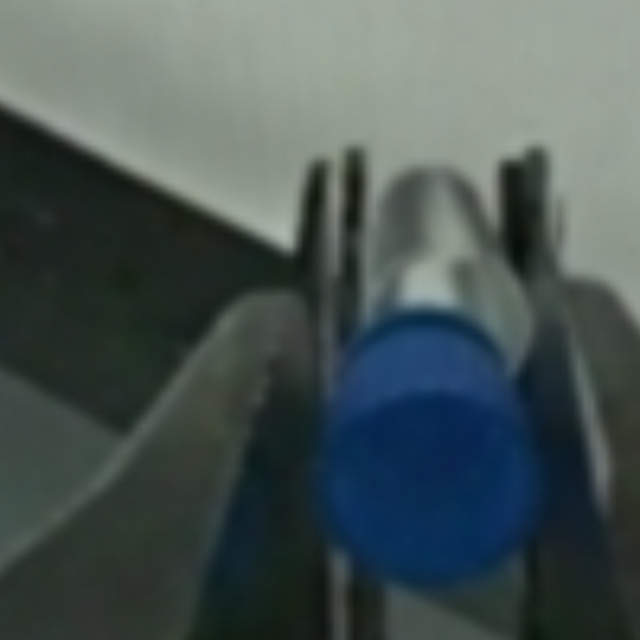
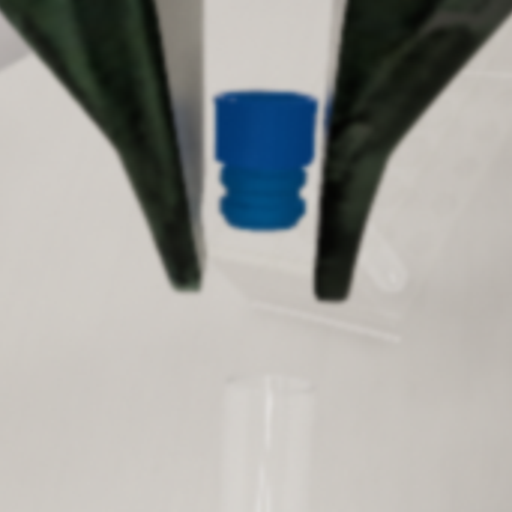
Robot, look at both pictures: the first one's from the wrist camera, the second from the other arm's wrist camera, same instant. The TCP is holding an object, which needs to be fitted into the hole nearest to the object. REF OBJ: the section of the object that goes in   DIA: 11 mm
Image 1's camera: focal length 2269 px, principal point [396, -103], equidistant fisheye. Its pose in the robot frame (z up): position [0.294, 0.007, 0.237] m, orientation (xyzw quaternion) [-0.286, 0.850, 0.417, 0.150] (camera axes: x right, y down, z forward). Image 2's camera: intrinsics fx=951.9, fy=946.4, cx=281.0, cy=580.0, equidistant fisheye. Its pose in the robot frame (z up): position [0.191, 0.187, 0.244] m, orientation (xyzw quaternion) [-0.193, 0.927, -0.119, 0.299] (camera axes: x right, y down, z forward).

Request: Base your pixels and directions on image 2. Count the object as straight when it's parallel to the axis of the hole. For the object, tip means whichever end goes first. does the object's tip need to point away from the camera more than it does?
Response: no
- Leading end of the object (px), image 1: [423, 373]
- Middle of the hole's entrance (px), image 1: [447, 325]
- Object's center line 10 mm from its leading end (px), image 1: [426, 442]
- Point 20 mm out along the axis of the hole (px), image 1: [455, 374]
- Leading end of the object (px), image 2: [261, 222]
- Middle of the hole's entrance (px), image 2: [269, 383]
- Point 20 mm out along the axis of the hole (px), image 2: [277, 233]
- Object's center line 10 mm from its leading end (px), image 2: [264, 147]
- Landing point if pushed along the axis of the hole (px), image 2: [254, 382]
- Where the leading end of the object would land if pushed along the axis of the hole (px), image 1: [418, 322]
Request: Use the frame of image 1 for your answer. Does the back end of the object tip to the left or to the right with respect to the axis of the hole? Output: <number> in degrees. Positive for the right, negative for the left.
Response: 0
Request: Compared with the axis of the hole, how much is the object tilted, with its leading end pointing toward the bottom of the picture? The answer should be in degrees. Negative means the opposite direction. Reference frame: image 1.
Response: -14
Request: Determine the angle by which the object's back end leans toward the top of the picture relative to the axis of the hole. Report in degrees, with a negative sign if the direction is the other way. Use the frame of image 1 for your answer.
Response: -14
